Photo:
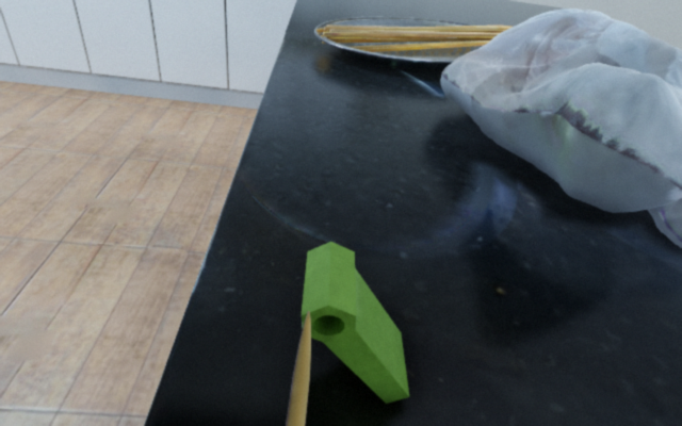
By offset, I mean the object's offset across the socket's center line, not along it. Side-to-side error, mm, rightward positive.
-6.2 mm
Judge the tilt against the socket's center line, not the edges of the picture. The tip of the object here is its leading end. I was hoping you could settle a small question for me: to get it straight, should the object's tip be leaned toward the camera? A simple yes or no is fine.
Yes
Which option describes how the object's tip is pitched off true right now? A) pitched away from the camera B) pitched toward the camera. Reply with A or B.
A
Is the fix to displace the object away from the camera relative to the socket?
Yes
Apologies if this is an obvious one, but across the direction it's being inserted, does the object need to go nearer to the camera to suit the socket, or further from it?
further
